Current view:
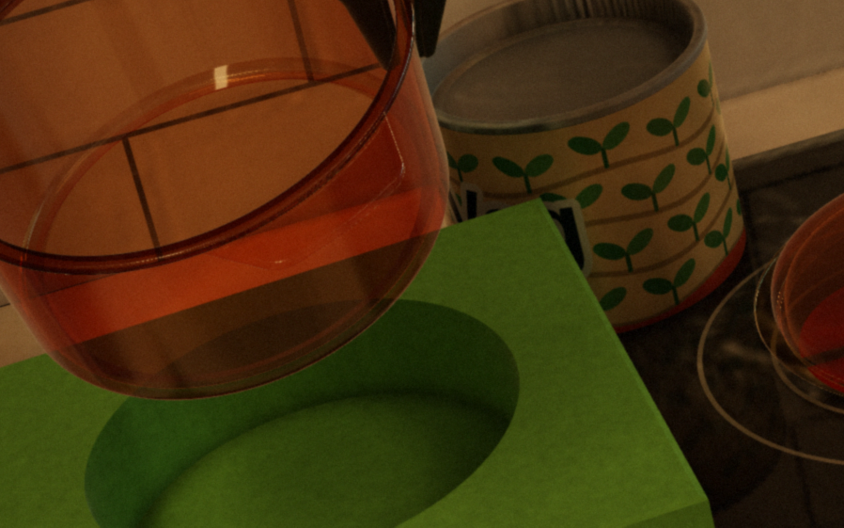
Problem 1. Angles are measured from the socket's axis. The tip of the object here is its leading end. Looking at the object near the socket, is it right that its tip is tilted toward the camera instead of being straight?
No
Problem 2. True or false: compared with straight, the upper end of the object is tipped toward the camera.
True
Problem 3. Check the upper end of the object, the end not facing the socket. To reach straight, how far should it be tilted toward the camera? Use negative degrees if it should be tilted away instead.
-16°
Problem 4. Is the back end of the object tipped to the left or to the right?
left
